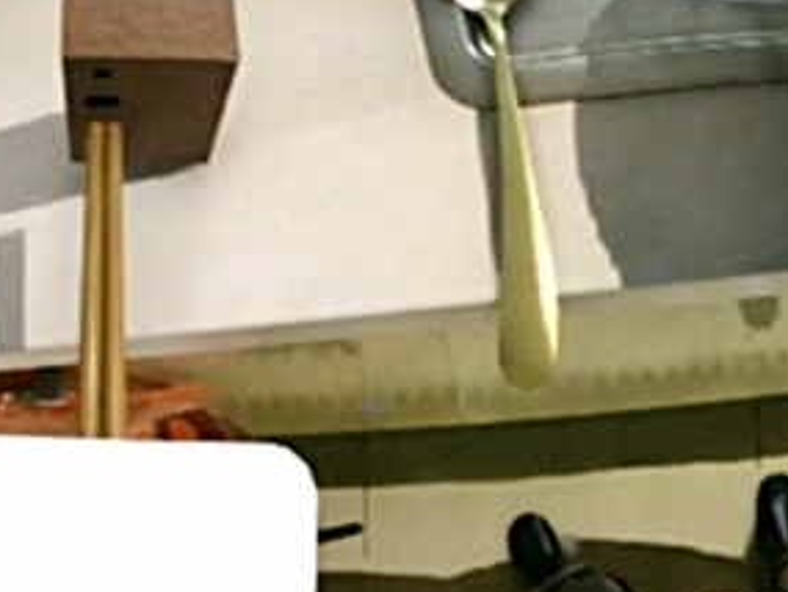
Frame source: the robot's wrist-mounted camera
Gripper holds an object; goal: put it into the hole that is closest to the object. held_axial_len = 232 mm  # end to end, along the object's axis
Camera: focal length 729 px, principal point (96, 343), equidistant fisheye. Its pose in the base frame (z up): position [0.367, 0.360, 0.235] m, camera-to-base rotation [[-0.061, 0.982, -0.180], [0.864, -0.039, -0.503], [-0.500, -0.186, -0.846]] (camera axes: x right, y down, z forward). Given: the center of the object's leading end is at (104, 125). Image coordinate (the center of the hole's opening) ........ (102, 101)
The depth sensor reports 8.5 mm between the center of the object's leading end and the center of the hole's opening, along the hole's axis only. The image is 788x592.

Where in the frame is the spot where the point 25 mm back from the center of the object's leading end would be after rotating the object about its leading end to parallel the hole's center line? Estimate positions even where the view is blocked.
(104, 197)
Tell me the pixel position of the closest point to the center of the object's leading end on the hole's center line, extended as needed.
(102, 124)
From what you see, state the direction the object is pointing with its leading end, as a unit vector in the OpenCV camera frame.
[0.01, -0.98, 0.19]
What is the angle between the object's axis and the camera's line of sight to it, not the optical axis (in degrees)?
62
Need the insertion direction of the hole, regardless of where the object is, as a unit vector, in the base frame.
[-1.00, -0.07, 0.00]
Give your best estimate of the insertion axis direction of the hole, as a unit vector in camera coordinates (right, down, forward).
[0.00, -0.98, 0.21]
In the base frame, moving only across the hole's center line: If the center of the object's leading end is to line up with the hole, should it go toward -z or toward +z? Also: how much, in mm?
1 mm +z
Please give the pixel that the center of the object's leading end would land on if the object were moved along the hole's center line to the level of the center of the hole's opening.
(104, 102)
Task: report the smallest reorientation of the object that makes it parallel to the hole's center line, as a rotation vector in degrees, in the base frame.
[0, -1, 1]
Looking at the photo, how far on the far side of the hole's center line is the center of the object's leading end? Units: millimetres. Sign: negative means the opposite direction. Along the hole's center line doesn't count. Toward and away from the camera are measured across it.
1
